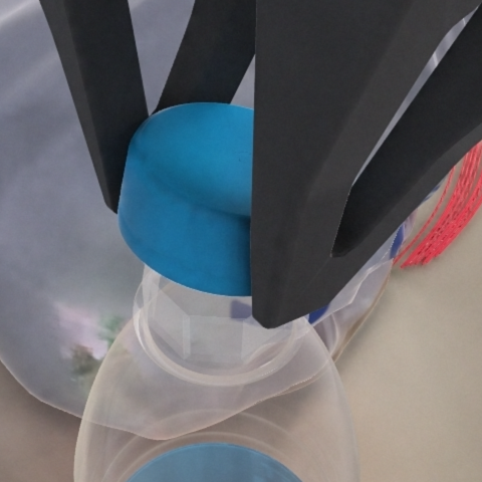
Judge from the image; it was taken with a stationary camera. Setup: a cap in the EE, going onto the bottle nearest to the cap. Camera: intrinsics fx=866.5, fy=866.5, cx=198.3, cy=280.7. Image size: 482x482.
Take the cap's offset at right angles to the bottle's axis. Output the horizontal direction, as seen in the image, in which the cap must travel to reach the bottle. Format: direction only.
right
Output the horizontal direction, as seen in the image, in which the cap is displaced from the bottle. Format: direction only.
left
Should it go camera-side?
Yes.
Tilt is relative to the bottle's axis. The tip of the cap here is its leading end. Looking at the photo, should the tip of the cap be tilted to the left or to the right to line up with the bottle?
To the right.
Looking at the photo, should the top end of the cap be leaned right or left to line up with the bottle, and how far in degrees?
Left, 10°
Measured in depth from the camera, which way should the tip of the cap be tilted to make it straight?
Away from the camera
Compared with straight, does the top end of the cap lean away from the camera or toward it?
away
